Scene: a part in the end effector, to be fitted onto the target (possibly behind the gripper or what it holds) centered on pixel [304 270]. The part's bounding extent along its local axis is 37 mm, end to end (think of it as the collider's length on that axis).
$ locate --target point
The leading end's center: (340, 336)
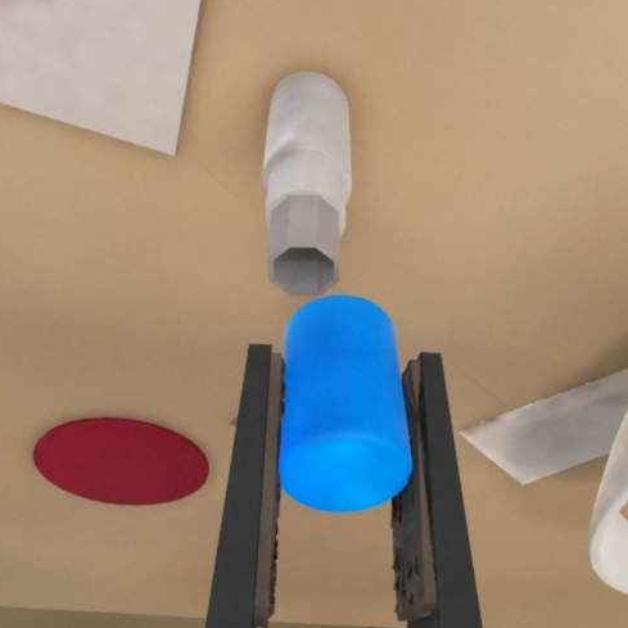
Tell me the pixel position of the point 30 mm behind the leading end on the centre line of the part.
(344, 445)
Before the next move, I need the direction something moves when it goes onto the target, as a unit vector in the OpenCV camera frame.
[-0.08, -0.75, 0.65]
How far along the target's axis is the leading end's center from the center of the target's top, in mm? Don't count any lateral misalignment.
25.6 mm
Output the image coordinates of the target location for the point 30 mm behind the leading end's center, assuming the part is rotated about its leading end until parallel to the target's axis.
(342, 455)
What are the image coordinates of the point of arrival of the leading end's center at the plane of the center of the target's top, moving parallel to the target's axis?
(339, 259)
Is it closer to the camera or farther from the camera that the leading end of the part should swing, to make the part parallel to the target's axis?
Closer
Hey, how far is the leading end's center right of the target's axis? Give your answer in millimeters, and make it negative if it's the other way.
+8.6
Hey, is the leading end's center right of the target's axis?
Yes
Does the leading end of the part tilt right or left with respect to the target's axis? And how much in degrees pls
Left, 1°
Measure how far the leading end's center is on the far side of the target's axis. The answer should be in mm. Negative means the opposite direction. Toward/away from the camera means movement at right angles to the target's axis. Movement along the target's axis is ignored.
-4.0
